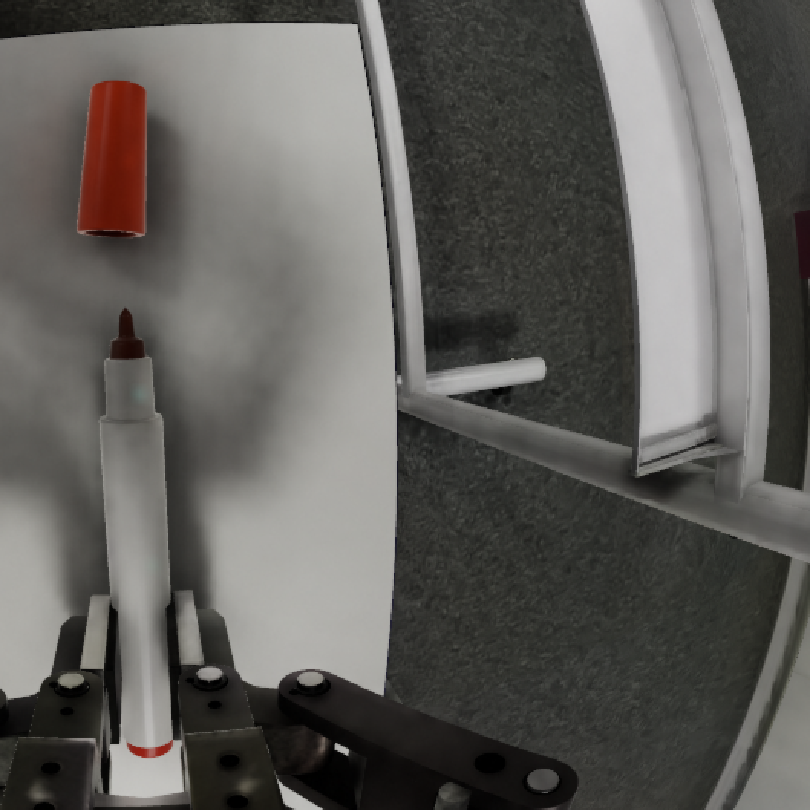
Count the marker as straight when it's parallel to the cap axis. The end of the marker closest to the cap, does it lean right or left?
It leans left.

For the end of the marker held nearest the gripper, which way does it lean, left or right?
right

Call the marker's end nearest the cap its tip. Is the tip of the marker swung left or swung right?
It's swung left.

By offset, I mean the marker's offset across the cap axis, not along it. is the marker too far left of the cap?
no

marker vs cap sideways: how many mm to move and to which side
4.2 mm, left

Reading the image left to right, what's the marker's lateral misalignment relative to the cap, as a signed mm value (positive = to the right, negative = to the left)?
+4.2 mm
